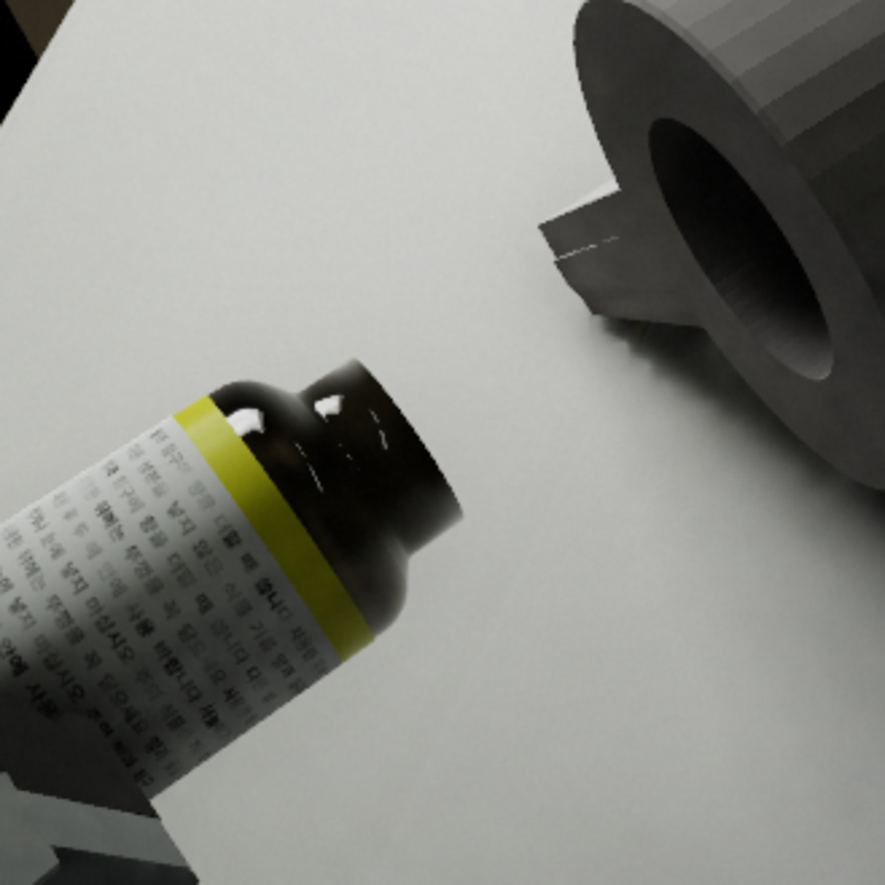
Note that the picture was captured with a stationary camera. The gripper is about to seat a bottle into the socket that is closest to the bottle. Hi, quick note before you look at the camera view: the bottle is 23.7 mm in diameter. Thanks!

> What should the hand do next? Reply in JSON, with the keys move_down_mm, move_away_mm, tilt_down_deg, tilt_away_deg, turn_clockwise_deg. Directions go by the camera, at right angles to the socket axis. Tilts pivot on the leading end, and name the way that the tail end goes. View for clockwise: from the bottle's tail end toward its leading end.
{"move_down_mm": 1.9, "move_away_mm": 0.3, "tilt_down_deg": -1, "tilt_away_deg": 0, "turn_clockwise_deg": 0}
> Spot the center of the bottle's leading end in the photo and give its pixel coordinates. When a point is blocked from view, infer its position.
(407, 439)
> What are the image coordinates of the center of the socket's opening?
(738, 250)
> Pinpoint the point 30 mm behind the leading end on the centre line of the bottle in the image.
(69, 666)
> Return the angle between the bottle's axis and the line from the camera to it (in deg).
84.1 degrees
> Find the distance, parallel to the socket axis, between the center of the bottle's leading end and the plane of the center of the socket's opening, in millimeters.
32 mm
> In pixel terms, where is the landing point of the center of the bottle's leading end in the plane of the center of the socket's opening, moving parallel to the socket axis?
(727, 232)
